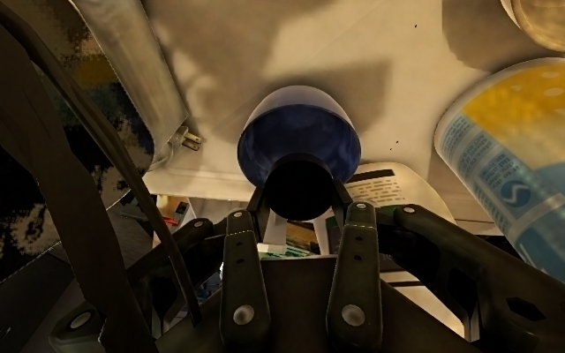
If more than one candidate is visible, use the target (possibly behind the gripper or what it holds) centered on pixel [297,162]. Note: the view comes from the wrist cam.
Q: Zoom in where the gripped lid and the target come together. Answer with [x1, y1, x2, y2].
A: [170, 10, 410, 250]
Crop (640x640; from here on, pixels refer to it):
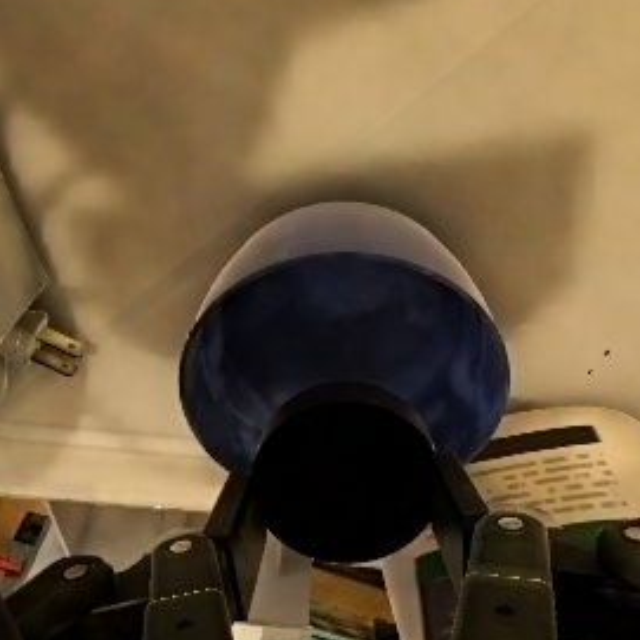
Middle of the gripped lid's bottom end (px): [344, 462]
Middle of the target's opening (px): [340, 407]
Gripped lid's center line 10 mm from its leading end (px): [344, 480]
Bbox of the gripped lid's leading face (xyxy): [258, 380, 432, 532]
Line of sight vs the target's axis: 41°
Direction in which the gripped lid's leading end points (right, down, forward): [0.07, -0.45, 0.89]
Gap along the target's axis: 30.0 mm
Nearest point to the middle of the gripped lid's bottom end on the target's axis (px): [340, 475]
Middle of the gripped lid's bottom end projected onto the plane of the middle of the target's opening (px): [343, 394]
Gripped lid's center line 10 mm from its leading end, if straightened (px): [345, 489]
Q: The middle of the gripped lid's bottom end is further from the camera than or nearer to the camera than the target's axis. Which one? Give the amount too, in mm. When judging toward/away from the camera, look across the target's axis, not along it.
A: Nearer, 5.5 mm
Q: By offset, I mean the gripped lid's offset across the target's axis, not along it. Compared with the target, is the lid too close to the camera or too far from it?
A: Too close
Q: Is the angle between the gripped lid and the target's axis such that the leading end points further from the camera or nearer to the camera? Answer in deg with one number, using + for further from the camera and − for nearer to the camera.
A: 18
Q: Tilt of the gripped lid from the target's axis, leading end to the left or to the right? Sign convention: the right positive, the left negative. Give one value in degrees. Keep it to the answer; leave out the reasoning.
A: 0
